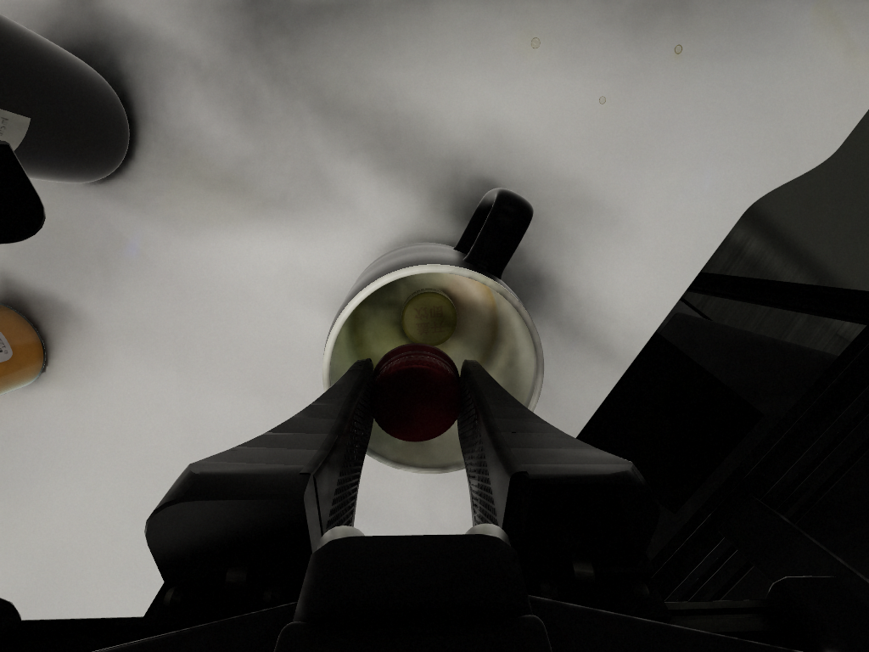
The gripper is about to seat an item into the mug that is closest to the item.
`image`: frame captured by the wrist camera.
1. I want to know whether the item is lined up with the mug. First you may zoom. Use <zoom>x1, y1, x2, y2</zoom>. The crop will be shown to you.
<zoom>100, 160, 550, 610</zoom>
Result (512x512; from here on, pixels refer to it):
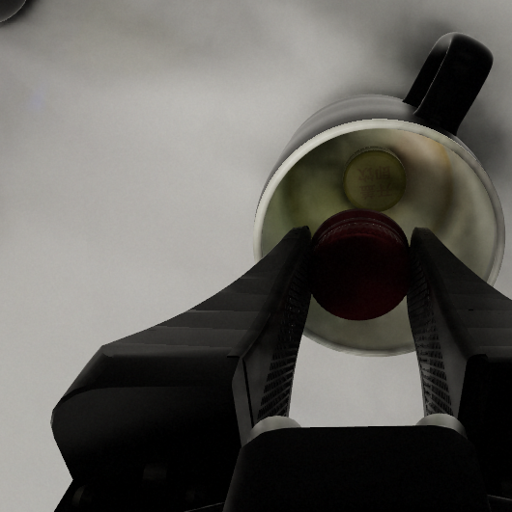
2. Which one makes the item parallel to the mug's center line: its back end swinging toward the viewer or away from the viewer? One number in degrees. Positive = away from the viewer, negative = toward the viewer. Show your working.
Leading end at (359,255)
10 mm back along its center line: (359,271)
If it were straight, that would be at (359,269)
The difference has a component of 2.6 px away from the viewer
At about 3.27 px/mm, that's 2.6 / 3.27 = 0.8 mm
Its back end leans asin(0.8 / 10) = 5° that way, so its leading end points toward the viewer
Final answer: -5
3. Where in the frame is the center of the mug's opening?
(381,247)
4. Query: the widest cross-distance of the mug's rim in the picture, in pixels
238 px
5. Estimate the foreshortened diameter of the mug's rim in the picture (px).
221 px
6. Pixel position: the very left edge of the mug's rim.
(261,259)
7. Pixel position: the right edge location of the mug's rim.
(499,236)
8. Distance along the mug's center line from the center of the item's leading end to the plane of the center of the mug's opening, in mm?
5.1 mm
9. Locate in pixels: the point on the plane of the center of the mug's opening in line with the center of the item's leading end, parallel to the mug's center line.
(359,248)
